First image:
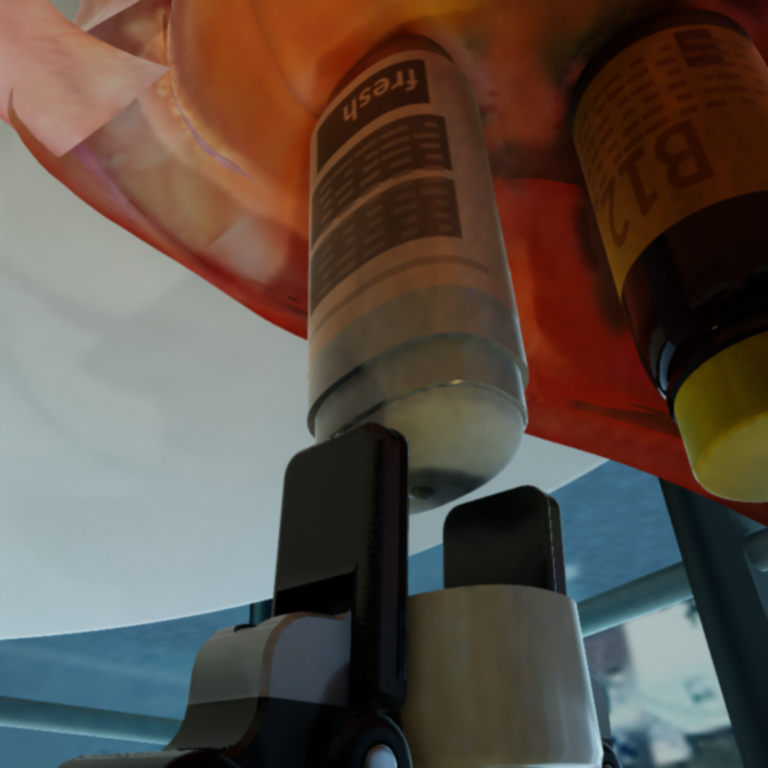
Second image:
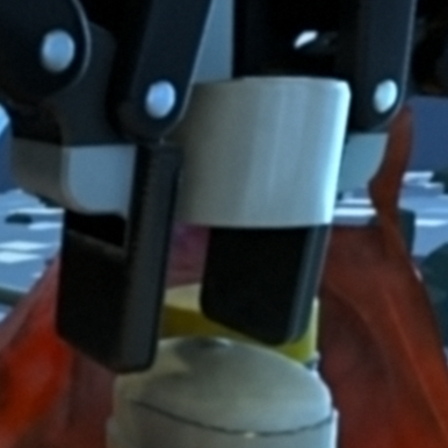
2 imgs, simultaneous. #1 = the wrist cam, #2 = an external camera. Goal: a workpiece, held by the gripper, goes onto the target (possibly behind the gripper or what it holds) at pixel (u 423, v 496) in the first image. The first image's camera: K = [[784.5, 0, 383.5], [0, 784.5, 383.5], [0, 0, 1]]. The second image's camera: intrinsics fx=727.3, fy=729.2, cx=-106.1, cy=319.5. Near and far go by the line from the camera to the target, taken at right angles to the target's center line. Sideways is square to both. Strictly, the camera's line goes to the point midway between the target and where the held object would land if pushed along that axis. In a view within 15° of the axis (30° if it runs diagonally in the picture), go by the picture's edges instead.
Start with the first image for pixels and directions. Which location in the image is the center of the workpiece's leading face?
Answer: (431, 627)
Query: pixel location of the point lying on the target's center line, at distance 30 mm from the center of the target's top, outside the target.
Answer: (439, 677)
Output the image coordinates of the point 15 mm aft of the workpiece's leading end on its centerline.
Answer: (441, 737)
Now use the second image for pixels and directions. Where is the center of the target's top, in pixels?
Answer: (215, 341)
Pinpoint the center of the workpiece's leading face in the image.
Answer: (194, 211)
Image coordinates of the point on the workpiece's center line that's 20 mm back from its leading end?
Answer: (206, 93)
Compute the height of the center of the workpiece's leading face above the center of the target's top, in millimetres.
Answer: 23.8 mm
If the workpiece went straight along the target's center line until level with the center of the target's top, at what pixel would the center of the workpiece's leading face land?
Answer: (193, 342)
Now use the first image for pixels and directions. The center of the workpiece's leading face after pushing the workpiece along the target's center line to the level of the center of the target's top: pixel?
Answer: (418, 485)
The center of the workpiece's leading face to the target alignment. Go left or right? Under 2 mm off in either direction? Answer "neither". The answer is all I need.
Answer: neither
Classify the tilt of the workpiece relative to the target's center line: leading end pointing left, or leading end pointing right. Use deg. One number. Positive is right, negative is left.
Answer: 0
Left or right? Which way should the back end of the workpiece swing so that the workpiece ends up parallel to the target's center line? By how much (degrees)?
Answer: 0°
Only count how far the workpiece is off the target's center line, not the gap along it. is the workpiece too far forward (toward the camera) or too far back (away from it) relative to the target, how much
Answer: too far forward, 3.7 mm
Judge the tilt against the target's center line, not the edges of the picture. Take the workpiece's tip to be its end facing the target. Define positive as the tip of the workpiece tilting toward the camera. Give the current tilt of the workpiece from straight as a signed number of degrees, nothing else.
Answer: 5
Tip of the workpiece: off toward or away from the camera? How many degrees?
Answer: Toward, 5°
